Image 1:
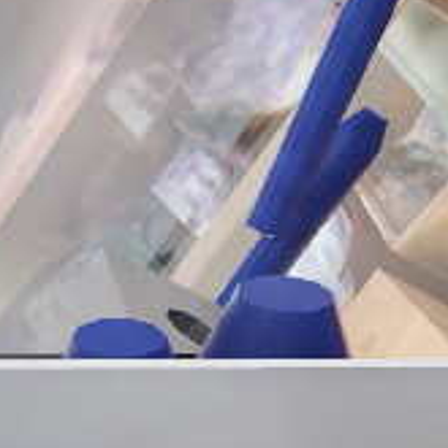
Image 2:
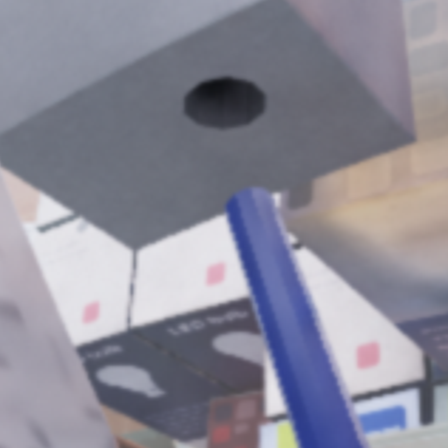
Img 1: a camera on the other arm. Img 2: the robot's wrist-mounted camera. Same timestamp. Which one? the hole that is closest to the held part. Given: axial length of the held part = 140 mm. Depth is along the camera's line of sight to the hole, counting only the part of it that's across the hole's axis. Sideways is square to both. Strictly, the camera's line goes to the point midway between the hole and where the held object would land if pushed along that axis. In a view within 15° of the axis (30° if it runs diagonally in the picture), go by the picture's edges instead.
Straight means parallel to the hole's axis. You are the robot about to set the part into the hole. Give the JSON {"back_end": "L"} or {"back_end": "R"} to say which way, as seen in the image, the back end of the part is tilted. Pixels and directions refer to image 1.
{"back_end": "L"}
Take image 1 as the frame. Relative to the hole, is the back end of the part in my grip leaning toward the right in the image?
No
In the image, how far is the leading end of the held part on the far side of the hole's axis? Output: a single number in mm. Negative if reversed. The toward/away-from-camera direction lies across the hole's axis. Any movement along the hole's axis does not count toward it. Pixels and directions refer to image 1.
4
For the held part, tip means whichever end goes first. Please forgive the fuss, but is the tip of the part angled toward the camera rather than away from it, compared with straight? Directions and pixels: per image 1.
Yes
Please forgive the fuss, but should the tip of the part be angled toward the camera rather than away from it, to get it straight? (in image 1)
No
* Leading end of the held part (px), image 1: (263, 233)
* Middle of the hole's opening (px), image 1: (196, 330)
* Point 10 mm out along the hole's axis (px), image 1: (226, 288)
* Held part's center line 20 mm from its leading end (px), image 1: (310, 133)
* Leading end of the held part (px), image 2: (249, 206)
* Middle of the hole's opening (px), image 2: (224, 104)
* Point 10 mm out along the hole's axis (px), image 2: (224, 151)
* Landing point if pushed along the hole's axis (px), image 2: (248, 100)
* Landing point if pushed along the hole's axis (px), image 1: (198, 324)
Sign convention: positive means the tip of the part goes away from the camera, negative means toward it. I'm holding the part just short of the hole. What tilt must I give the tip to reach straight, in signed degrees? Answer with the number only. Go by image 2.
-12.7
